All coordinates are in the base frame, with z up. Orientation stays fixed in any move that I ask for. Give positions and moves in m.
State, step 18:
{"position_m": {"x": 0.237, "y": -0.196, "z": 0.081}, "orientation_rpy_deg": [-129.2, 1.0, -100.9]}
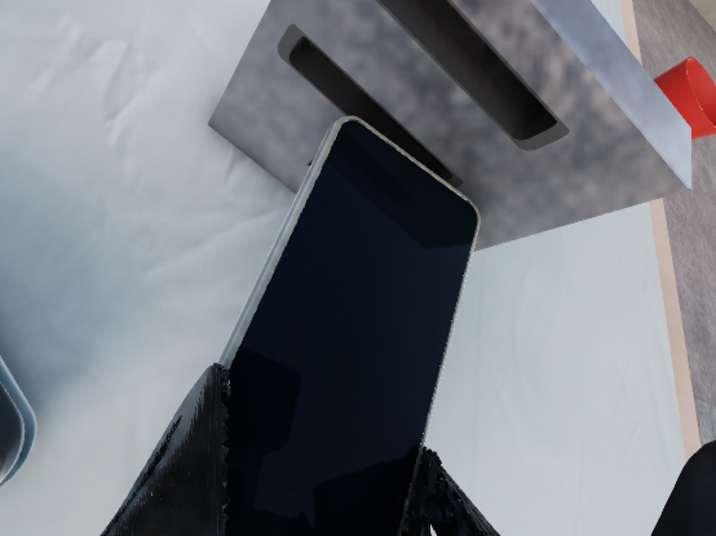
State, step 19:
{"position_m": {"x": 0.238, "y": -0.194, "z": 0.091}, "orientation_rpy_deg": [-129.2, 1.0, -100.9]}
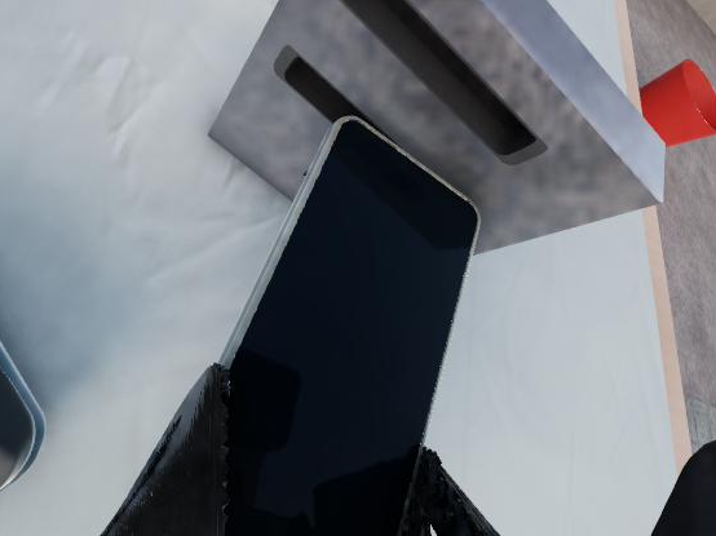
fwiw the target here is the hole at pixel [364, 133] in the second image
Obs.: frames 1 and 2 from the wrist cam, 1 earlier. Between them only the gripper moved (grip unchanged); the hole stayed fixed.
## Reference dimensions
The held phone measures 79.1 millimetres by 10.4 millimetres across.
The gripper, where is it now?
{"x": 0.238, "y": -0.194, "z": 0.091}
